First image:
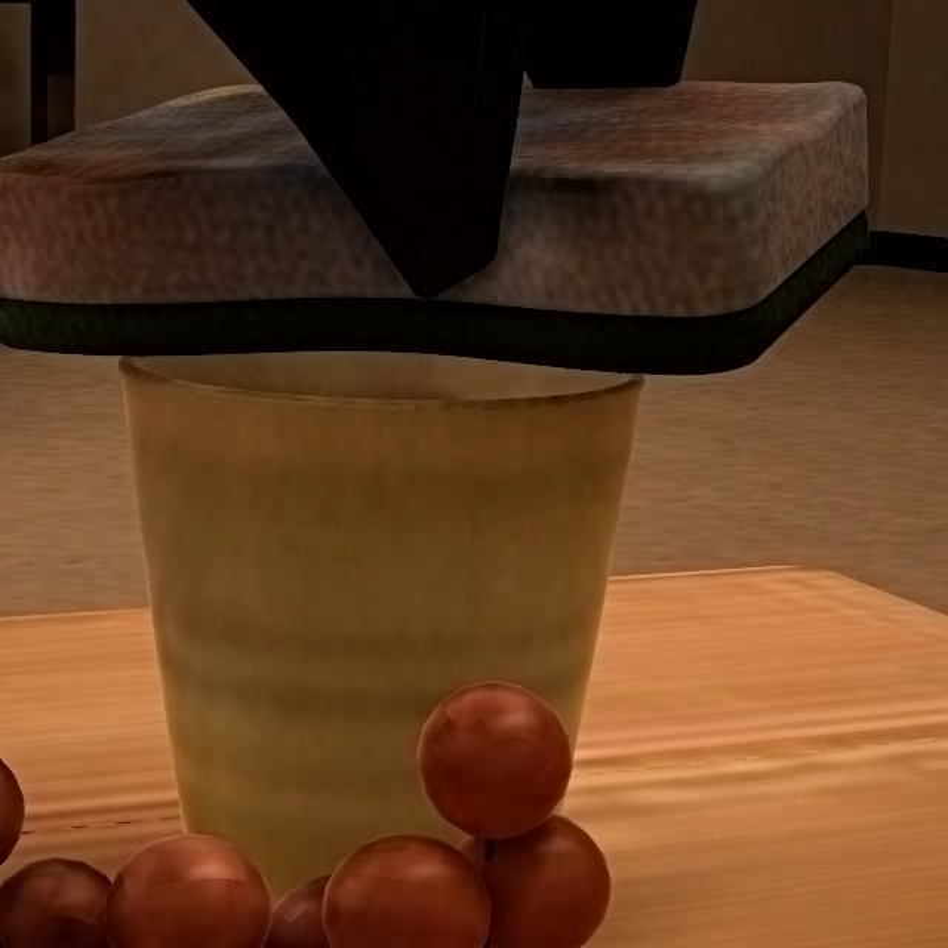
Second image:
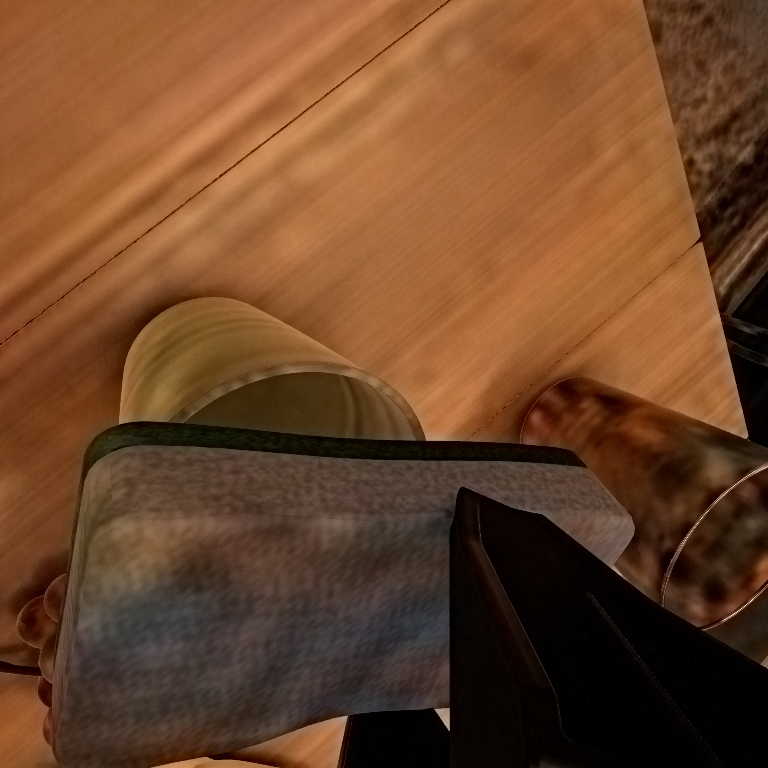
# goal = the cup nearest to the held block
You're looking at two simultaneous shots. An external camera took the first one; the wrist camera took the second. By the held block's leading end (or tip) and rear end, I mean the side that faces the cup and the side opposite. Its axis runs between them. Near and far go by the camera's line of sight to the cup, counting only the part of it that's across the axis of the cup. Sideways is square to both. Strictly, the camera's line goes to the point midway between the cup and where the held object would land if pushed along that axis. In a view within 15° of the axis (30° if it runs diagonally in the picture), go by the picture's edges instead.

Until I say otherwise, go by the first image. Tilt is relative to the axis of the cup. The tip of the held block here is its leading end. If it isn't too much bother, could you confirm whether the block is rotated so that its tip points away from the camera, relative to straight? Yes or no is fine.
Yes
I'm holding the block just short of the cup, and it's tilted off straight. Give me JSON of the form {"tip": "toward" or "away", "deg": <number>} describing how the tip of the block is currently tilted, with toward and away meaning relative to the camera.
{"tip": "away", "deg": 8}
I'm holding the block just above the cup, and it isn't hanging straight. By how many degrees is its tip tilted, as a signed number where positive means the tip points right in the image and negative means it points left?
7°
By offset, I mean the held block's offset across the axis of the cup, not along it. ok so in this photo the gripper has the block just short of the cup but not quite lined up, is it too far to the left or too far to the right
too far to the right
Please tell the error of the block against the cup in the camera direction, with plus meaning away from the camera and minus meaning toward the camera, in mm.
-7 mm
